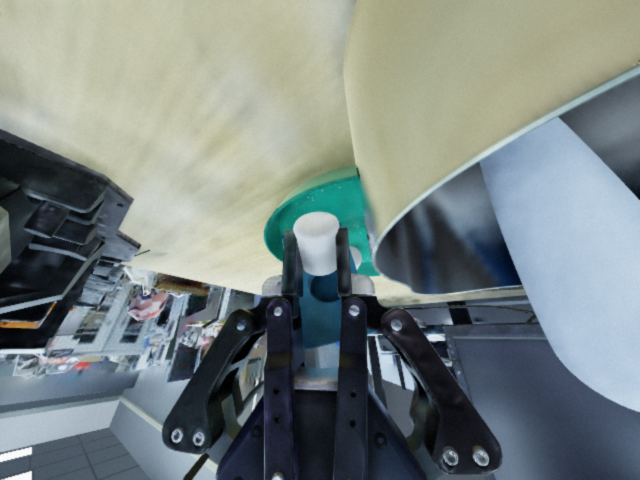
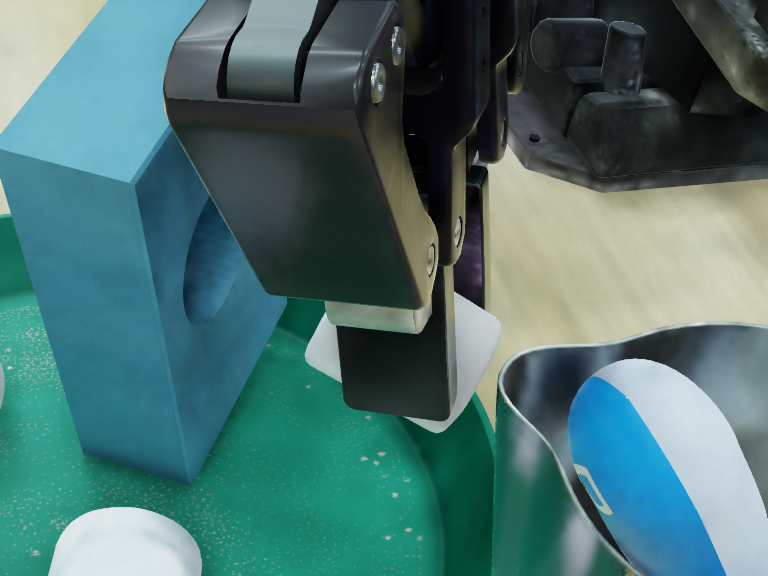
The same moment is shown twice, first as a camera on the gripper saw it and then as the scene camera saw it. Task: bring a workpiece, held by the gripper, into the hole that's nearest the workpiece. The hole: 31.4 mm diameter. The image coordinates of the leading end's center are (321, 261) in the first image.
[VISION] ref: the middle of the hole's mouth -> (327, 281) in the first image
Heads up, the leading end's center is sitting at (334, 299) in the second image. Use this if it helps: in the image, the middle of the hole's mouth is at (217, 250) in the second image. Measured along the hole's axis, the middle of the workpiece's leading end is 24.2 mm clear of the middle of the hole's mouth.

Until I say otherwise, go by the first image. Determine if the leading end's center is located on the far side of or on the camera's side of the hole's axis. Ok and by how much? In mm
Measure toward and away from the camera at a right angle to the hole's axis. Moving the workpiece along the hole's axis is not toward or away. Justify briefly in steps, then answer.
The first image: leading end at (321, 261), hole at (327, 281)
The second image: leading end at (334, 299), hole at (217, 250)
Let g be the gap along the axis, d the offset away from the first image's camera, and s the offset to the right in the first image
s ≈ -3.0 mm
In the first image it looks 13.9 mm out along the axis: 0.27 g + 0.96 d + 0.04 s = 13.9
In the second image it looks 25.3 mm out along the axis: 0.94 g + 0.24 d - 0.24 s = 25.3
Solving: g = 24.2 mm, d = 7.8 mm
Answer: far side, 7.8 mm
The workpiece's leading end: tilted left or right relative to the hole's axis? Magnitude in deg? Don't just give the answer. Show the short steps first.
Leading end at (321, 261)
30 mm back along its center line: (316, 225)
If it were straight, that would be at (318, 240)
The difference has a component of 0.3 px left
At about 1.77 px/mm, that's 0.3 / 1.77 = 0.2 mm
Its back end leans asin(0.2 / 30) = 0° that way
Answer: 0°
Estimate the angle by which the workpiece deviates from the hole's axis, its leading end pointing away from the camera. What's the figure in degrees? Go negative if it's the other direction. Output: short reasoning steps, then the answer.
If it were straight, the workpiece would be seen about 22° from end-on
It's seen about 44° from end-on
Its back end leans 44 - 22 = 22° away from the camera, so its leading end points towards the camera
Answer: -22
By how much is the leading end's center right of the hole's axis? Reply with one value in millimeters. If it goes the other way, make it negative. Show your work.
Leading end at (321, 261), hole at (327, 281)
Gap along the axis ≈ 24.2 mm
Pushed straight in, it lands at (322, 272)
Its miss has a component of 3.7 px left
Scale that way ≈ 1.26 px/mm
Offset = 3.7 / 1.26 = 2.9 mm
Answer: -2.9
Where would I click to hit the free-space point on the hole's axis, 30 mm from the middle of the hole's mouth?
(326, 268)
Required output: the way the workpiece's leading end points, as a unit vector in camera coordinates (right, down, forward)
[0.10, 0.76, 0.64]
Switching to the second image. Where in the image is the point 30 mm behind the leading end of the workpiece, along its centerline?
(461, 373)
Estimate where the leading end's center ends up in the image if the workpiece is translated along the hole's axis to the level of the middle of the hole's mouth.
(225, 269)
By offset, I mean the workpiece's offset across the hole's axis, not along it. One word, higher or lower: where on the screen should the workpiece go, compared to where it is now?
higher
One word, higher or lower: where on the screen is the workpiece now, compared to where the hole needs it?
lower
